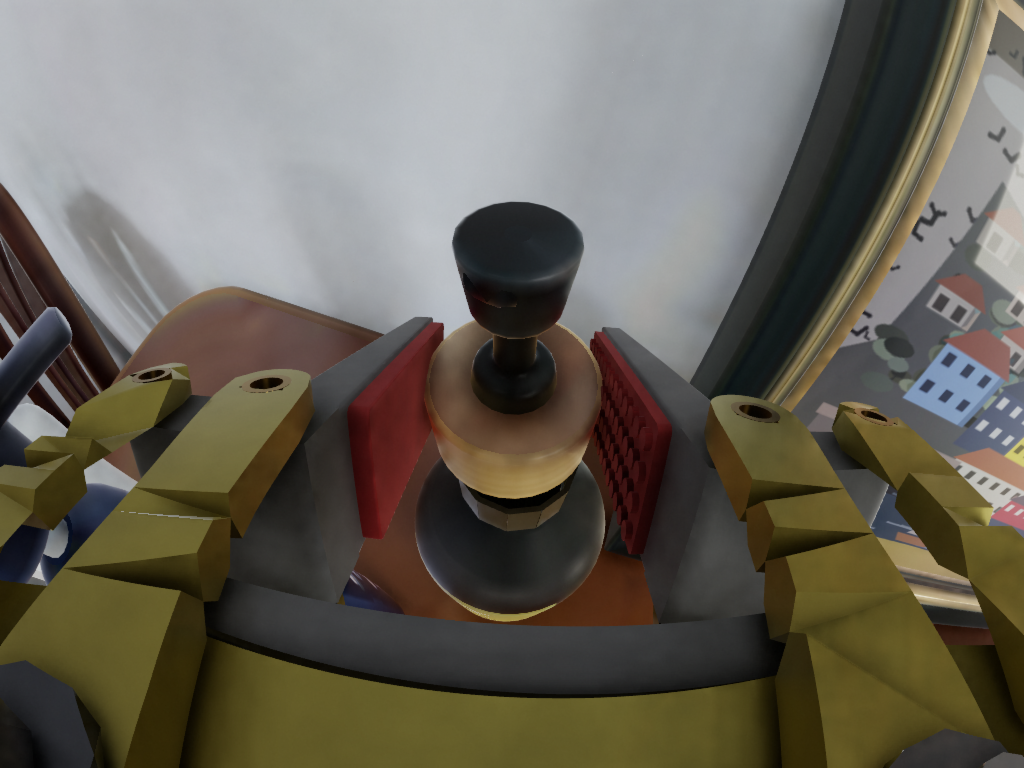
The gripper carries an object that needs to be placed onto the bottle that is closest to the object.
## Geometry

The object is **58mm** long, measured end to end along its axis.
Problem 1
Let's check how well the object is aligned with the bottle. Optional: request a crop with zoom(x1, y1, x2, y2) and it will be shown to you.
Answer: zoom(260, 170, 770, 680)
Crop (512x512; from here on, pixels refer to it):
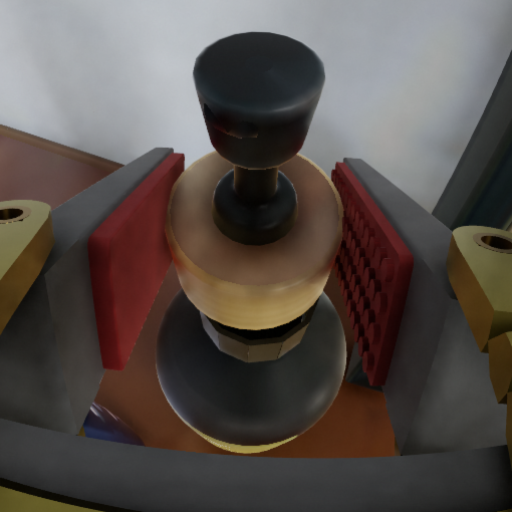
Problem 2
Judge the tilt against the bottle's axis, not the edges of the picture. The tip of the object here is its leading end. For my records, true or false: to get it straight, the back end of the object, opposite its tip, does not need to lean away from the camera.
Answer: True
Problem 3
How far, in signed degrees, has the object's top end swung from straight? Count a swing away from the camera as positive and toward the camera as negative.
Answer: +2°
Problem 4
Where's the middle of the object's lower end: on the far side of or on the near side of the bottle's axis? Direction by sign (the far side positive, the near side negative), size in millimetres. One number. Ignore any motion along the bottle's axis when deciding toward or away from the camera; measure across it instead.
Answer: +4
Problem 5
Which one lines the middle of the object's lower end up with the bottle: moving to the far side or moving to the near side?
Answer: Near side
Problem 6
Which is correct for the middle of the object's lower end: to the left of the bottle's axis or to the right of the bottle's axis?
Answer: Left
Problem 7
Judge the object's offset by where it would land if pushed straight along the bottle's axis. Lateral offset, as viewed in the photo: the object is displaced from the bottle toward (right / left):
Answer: Left
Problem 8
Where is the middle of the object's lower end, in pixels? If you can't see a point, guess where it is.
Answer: [253, 259]
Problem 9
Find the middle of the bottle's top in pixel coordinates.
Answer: [258, 285]
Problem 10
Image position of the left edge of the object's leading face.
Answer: [177, 252]
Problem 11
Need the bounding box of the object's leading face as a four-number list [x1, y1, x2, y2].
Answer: [177, 197, 328, 331]
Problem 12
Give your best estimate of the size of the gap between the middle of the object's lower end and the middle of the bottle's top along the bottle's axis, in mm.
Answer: 6 mm
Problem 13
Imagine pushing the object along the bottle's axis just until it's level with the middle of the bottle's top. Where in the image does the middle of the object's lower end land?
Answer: [252, 270]
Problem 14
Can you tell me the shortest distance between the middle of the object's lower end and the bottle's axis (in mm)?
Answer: 4 mm
